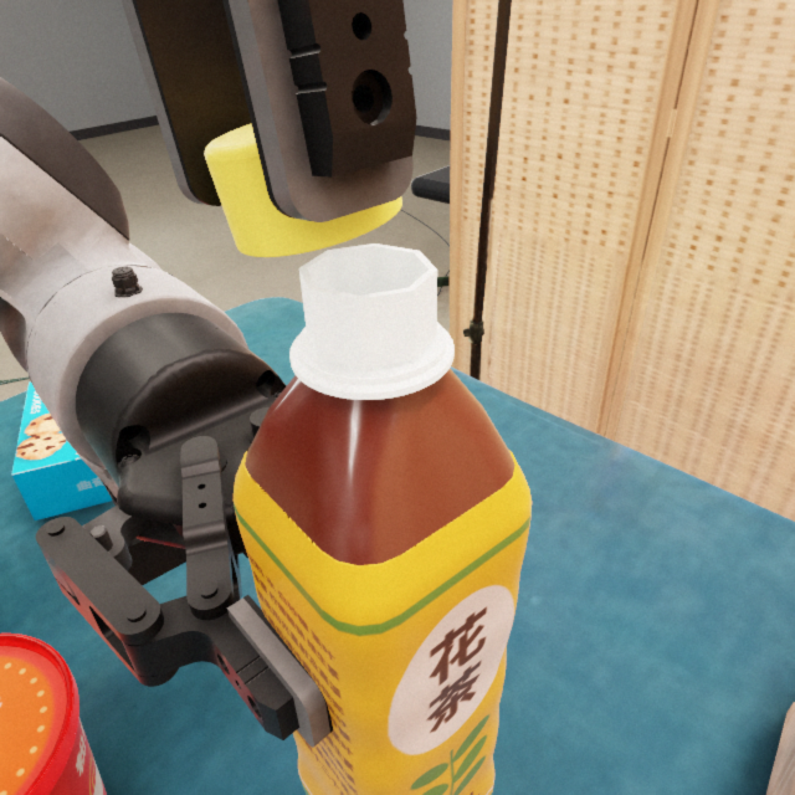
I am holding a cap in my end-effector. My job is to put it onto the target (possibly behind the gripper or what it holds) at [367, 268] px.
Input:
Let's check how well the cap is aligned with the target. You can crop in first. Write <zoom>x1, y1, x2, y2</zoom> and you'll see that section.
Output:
<zoom>120, 70, 470, 420</zoom>
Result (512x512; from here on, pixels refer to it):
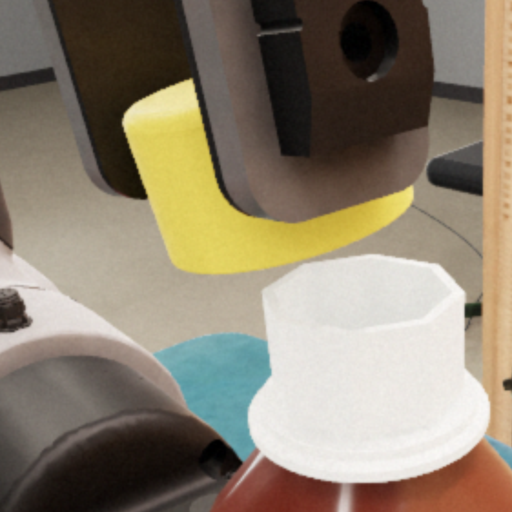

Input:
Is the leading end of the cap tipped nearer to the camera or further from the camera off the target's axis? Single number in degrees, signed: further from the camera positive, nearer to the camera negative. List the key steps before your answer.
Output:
Leading end at (292, 223)
10 mm back along its center line: (268, 142)
If it were straight, that would be at (284, 140)
The difference has a component of 1.0 px further from the camera
At about 2.17 px/mm, that's 1.0 / 2.17 = 0.5 mm
Its top leans asin(0.5 / 10) = 3° that way, so its leading end points nearer to the camera
So: -3

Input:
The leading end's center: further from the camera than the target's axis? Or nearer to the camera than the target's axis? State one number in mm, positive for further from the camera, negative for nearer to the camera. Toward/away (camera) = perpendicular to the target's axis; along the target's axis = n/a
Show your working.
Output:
Leading end at (292, 223), target at (362, 290)
Gap along the axis ≈ 7.9 mm
Pushed straight on, it lands at (298, 283)
Its miss has a component of 11.1 px further from the camera
Scale that way ≈ 3.04 px/mm
Offset = 11.1 / 3.04 = 3.7 mm
So: 3.7

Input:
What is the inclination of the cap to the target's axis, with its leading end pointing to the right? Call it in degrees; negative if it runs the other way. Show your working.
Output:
Leading end at (292, 223)
10 mm back along its center line: (268, 142)
If it were straight, that would be at (284, 140)
The difference has a component of 16.2 px to the left
At about 8.53 px/mm, that's 16.2 / 8.53 = 1.9 mm
Its top leans asin(1.9 / 10) = 11° that way, so its leading end points to the right
So: 11

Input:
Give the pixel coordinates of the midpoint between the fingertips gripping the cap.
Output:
(235, 131)

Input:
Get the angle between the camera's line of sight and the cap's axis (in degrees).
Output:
75
